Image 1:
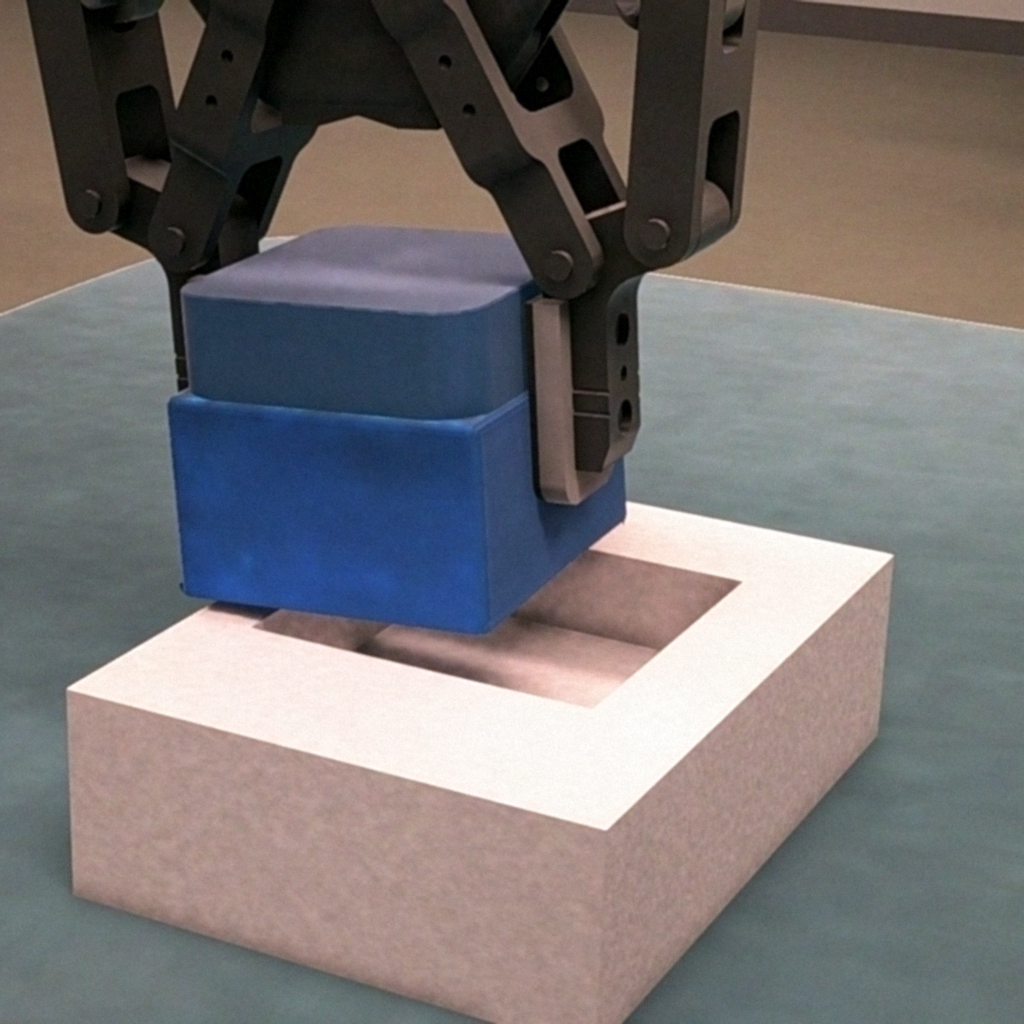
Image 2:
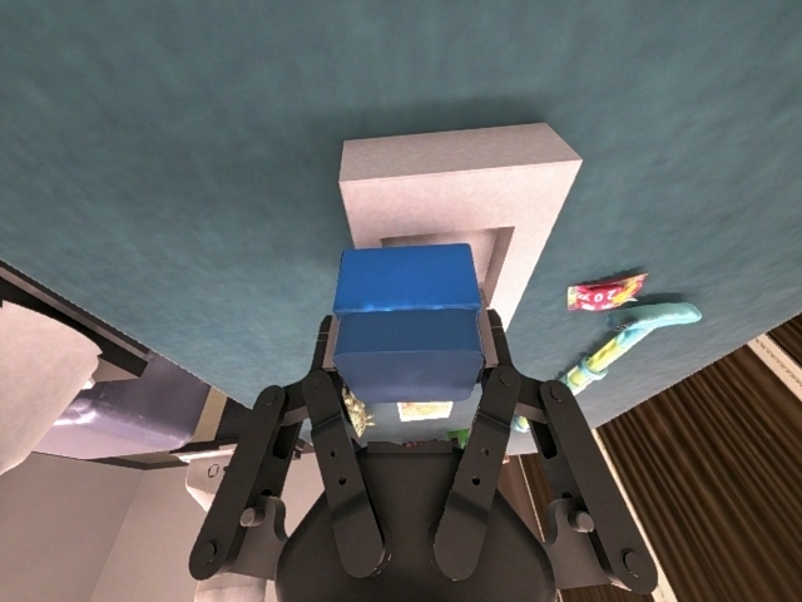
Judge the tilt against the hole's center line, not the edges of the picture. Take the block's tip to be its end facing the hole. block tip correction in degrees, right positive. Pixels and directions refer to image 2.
-5

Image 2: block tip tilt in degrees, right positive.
5

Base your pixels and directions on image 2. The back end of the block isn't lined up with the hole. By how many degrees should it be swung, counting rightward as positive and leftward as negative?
+5°

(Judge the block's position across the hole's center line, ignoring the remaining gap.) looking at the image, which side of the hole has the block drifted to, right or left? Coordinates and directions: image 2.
left

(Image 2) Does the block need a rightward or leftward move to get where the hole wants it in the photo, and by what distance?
Rightward, 20.4 mm
